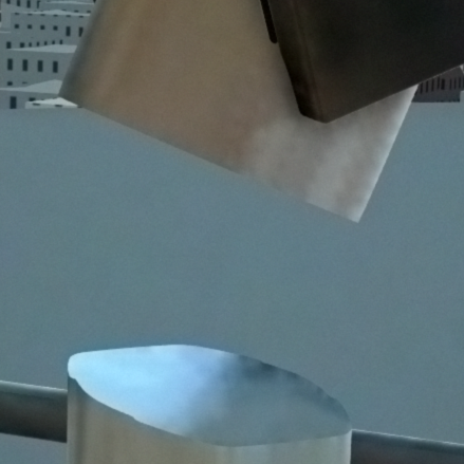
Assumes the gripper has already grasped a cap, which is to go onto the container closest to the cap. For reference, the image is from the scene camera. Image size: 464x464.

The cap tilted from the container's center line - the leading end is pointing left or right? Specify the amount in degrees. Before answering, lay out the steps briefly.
Leading end at [198, 157]
10 mm back along its center line: [233, 74]
If it were straight, that would be at [200, 67]
The difference has a component of 33.3 px right
At about 9.09 px/mm, that's 33.3 / 9.09 = 3.7 mm
Its upper end leans asin(3.7 / 10) = 22° that way, so its leading end points left
=> Left, 22°

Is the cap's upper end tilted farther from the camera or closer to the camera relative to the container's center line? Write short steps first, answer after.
If it were straight, the cap would be seen about 83° from end-on
It's seen about 89° from end-on
Its upper end leans 89 - 83 = 6° farther from the camera, so its leading end points closer to the camera
=> Farther

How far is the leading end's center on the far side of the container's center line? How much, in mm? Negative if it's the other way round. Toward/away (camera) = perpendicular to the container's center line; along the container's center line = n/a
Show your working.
Leading end at [198, 157], container at [201, 387]
Gap along the axis ≈ 23.7 mm
Pushed straight on, it lands at [192, 365]
Its miss has a component of 21.1 px farther from the camera
Scale that way ≈ 2.24 px/mm
Offset = 21.1 / 2.24 = 9.4 mm
=> 9.4

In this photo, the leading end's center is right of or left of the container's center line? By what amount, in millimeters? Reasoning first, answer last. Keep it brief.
Leading end at [198, 157], container at [201, 387]
Gap along the axis ≈ 23.7 mm
Pushed straight on, it lands at [192, 365]
Its miss has a component of 9.6 px left
Scale that way ≈ 9.08 px/mm
Offset = 9.6 / 9.08 = 1.1 mm
=> Left, 1.1 mm
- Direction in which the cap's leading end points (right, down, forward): [-0.39, 0.92, 0.07]
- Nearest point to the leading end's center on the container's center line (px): [207, 169]
